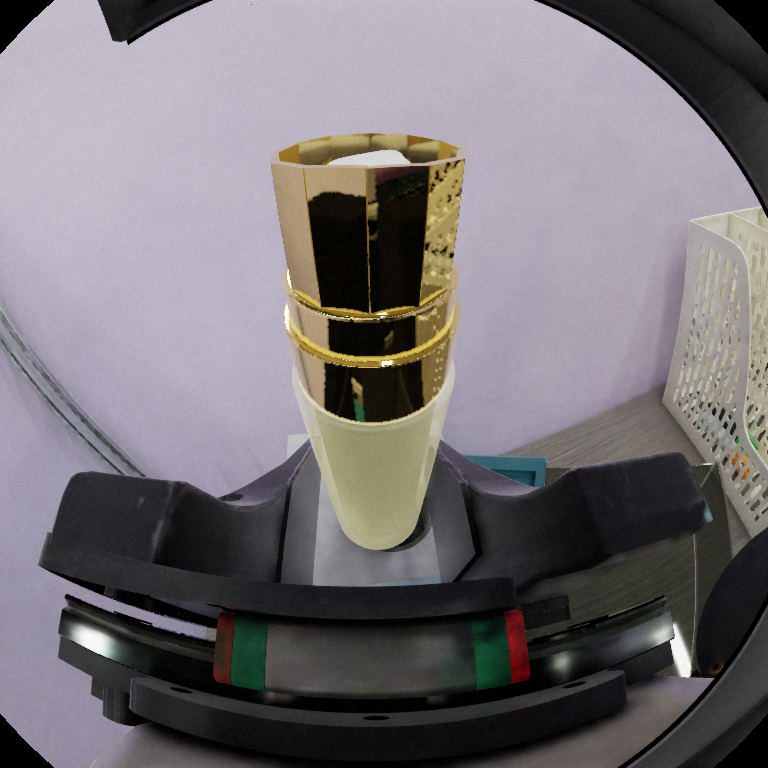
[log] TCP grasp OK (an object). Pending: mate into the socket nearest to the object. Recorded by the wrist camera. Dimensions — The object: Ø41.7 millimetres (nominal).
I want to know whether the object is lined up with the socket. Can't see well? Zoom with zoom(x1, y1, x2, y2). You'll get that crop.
zoom(190, 250, 630, 690)
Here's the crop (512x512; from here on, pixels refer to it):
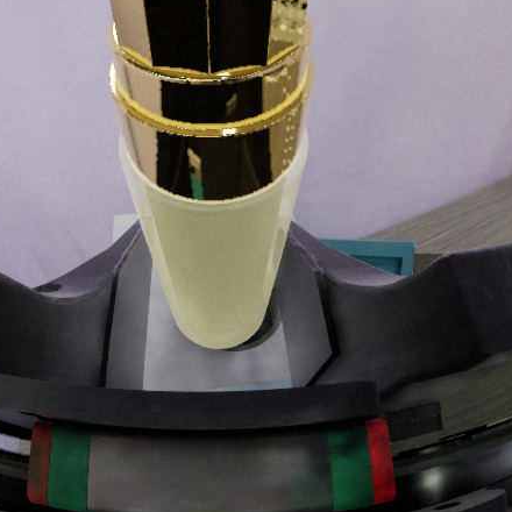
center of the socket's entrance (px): (234, 303)
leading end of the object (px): (218, 305)
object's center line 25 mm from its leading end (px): (218, 284)
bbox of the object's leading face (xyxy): [172, 264, 265, 349]
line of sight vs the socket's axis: 20°
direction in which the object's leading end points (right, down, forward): [0.00, 0.65, 0.76]
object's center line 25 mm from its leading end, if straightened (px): (217, 284)
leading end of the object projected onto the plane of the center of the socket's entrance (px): (219, 311)
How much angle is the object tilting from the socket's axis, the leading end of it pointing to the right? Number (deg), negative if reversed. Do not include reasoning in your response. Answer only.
-1
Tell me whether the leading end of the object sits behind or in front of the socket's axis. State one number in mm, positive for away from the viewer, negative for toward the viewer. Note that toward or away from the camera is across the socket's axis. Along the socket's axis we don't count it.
-4.2
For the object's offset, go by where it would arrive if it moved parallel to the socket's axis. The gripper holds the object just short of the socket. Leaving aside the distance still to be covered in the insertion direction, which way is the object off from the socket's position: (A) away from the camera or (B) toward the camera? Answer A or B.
B
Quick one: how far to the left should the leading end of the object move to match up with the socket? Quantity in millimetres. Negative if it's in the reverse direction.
-6.9
